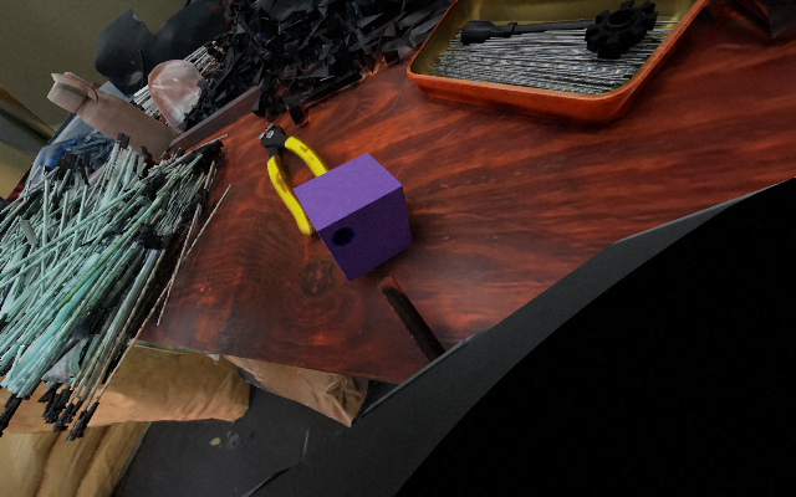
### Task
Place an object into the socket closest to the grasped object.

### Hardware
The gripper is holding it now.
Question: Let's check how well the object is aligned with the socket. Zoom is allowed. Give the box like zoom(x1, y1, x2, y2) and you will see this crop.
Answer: zoom(280, 210, 430, 360)
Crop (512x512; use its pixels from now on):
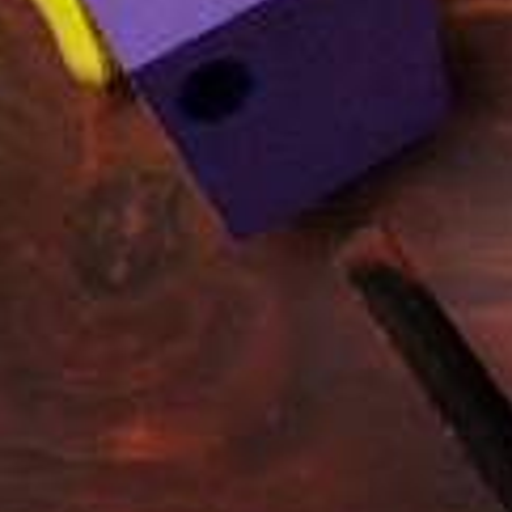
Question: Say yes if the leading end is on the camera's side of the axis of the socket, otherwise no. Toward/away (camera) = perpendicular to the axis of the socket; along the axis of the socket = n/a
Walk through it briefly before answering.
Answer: Leading end at (355, 238), socket at (216, 91)
Gap along the axis ≈ 27.7 mm
Pushed straight in, it lands at (261, 103)
Its miss has a component of 35.4 px away from the camera
Scale that way ≈ 4.93 px/mm
Offset = 35.4 / 4.93 = 7.2 mm
Final answer: No
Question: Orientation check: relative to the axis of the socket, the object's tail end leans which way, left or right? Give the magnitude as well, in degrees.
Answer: 0°
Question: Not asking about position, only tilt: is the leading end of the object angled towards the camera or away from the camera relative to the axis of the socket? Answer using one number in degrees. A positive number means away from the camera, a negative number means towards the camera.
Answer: -15
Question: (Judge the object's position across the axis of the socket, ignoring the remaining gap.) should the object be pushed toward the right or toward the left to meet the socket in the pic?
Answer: toward the left
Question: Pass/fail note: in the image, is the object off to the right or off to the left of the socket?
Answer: Off to the right
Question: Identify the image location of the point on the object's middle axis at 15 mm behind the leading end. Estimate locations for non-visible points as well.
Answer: (424, 338)
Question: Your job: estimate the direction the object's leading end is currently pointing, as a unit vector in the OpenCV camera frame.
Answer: [-0.57, -0.75, 0.34]
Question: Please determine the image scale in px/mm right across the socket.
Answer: 7.4
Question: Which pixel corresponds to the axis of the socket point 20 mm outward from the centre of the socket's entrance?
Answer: (280, 189)
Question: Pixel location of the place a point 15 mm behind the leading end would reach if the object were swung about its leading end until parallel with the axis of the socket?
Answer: (419, 329)
